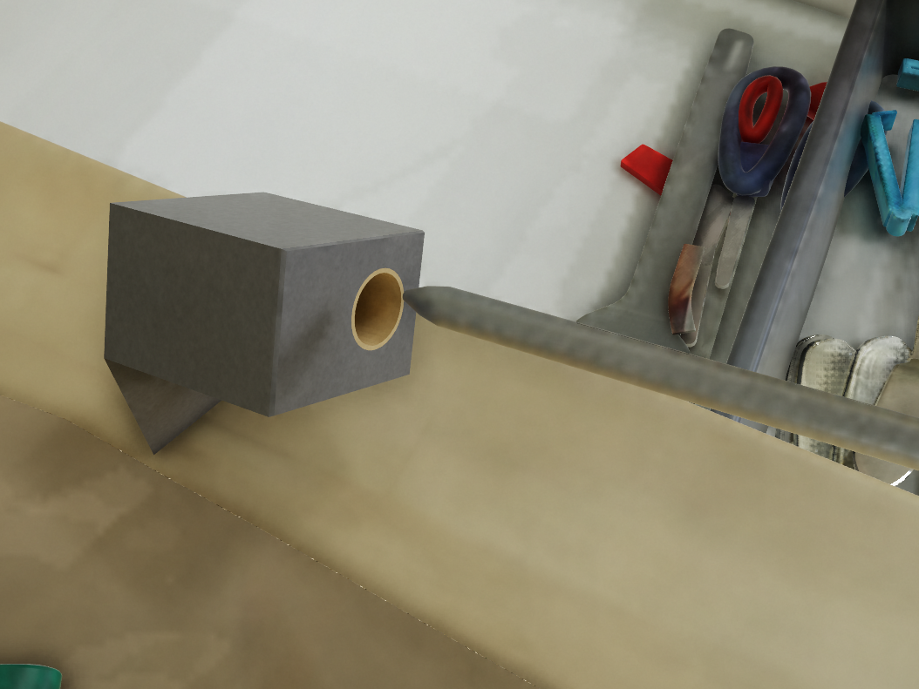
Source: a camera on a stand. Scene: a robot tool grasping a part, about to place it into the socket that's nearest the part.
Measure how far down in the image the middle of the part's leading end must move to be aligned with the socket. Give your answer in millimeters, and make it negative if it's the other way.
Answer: 3.3

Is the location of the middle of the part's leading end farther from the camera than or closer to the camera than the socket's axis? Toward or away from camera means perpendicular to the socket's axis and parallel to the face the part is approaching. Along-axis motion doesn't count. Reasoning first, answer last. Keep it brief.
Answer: Leading end at (404, 295), socket at (378, 309)
Gap along the axis ≈ 10.0 mm
Pushed straight in, it lands at (353, 280)
Its miss has a component of 32.2 px closer to the camera
Scale that way ≈ 3.76 px/mm
Offset = 32.2 / 3.76 = 8.6 mm
=> closer

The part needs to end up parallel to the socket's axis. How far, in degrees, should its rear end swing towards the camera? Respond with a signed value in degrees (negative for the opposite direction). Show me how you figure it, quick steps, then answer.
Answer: If it were straight, the part would be seen about 56° from end-on
It's seen about 56° from end-on
Its rear end leans 56 - 56 = 0°
=> 0
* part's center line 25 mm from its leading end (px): (545, 334)
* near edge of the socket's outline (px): (356, 303)
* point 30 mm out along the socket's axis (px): (536, 354)
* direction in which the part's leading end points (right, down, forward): [-0.86, -0.24, 0.46]
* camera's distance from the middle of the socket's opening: 19.2 cm
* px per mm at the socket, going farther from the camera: 3.6
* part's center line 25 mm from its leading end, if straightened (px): (546, 334)
